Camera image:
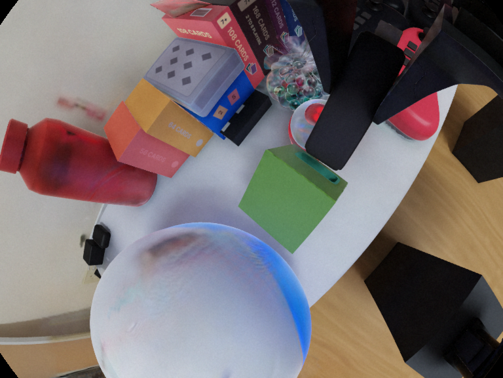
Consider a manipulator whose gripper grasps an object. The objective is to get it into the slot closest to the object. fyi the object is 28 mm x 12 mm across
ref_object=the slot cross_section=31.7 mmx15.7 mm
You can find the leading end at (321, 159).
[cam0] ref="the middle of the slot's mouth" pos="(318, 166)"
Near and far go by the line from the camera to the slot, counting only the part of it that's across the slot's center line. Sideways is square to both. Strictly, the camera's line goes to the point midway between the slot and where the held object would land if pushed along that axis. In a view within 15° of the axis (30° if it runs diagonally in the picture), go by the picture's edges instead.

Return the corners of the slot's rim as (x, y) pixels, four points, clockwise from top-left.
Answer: (295, 155), (304, 152), (338, 178), (333, 183)

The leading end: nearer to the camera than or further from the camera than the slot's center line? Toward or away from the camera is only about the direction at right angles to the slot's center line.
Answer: nearer

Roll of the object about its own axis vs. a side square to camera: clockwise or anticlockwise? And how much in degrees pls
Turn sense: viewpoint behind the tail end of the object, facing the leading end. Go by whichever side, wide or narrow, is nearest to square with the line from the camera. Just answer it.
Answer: clockwise, 1 degree

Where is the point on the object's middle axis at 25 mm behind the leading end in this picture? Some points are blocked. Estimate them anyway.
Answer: (341, 126)

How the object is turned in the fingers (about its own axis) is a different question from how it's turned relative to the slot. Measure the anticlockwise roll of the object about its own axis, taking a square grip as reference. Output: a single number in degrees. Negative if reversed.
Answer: 7

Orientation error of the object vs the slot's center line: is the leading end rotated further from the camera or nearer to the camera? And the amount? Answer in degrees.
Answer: further, 7 degrees

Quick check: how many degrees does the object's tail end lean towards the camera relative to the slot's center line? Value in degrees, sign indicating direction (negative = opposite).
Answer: 7

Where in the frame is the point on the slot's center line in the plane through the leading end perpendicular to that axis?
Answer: (324, 156)

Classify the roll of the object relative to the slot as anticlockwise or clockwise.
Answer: anticlockwise

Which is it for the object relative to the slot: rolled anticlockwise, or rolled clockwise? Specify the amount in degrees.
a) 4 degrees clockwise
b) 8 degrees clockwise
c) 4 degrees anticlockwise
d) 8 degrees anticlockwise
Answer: d

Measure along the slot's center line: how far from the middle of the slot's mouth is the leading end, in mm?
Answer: 8.5 mm

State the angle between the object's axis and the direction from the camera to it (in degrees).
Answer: 67 degrees

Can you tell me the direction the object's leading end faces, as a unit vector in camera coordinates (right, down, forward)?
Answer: [-0.31, 0.71, 0.63]

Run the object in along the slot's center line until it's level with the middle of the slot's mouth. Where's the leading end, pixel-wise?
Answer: (315, 170)
